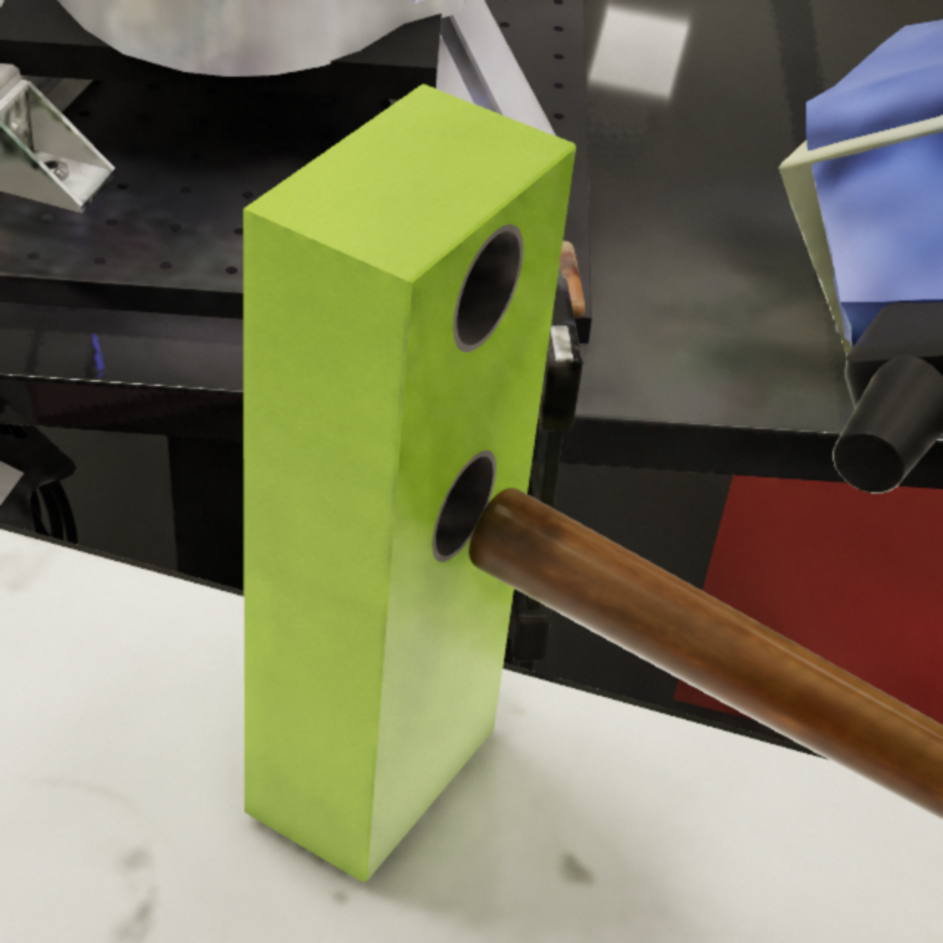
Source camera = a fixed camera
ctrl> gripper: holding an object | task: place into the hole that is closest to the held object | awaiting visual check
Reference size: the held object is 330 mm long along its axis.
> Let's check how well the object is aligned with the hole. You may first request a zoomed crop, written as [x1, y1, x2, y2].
[300, 290, 730, 720]
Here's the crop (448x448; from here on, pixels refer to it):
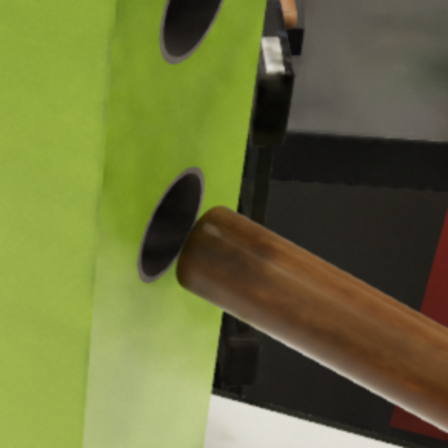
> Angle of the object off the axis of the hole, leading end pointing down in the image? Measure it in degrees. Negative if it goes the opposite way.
-3
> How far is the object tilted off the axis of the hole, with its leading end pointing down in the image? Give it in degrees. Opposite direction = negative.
-3
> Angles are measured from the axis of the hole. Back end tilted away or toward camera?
away
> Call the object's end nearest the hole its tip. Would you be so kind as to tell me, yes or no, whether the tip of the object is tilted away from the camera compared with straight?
No
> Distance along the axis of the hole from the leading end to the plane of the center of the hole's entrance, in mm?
5.1 mm
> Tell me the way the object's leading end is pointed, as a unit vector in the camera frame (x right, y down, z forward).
[-0.83, -0.46, 0.31]
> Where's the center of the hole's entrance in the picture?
x=171, y=225
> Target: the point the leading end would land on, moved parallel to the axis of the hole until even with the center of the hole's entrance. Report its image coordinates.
x=169, y=229
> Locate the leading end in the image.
x=193, y=241
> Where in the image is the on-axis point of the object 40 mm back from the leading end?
x=389, y=350
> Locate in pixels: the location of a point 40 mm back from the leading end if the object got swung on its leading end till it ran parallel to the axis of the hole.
x=393, y=338
